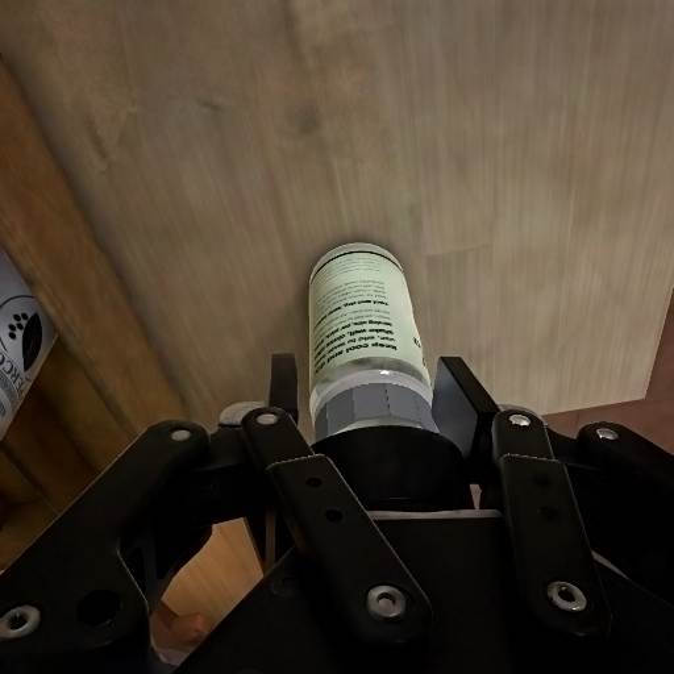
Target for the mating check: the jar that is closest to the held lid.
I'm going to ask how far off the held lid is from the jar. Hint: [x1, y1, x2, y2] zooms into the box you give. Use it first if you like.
[190, 170, 610, 590]
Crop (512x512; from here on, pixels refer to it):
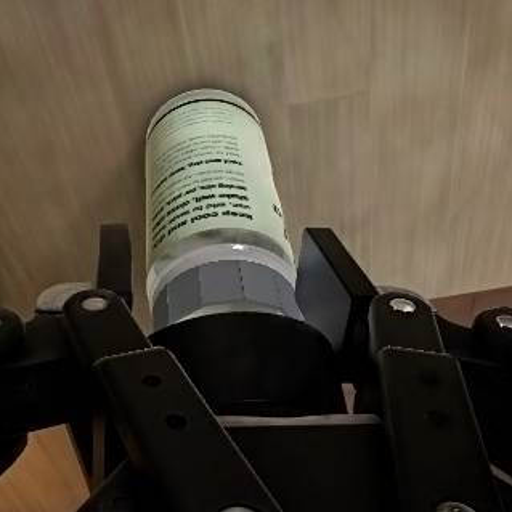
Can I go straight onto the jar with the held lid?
No. Swing the held lid's tail end 8° closer to the camera, pivoting on its leading end. Shift the held lid 1.8 mm right and 27.3 mm farther from the camera. Then guide it straight on.
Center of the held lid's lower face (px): (226, 371)
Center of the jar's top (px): (230, 349)
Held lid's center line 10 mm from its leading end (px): (231, 413)
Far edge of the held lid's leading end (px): (232, 418)
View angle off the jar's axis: 52°
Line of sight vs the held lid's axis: 62°
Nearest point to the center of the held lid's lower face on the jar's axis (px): (242, 435)
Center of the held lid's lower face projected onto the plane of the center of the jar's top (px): (215, 284)
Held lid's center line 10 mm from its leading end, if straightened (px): (231, 410)
